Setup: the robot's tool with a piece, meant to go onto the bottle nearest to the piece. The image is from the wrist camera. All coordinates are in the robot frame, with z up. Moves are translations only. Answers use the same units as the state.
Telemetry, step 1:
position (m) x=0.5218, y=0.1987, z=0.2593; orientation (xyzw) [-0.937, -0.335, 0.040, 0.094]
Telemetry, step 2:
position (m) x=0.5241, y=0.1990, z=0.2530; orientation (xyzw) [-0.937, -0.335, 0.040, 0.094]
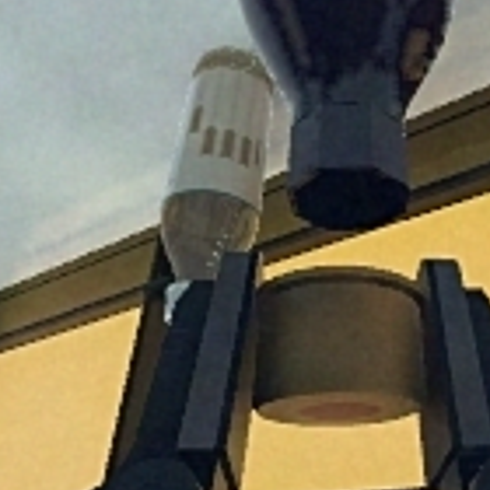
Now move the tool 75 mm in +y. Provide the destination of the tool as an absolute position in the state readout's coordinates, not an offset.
x=0.5241, y=0.2740, z=0.2530
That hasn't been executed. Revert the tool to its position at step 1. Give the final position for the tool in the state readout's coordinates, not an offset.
x=0.5218, y=0.1987, z=0.2593
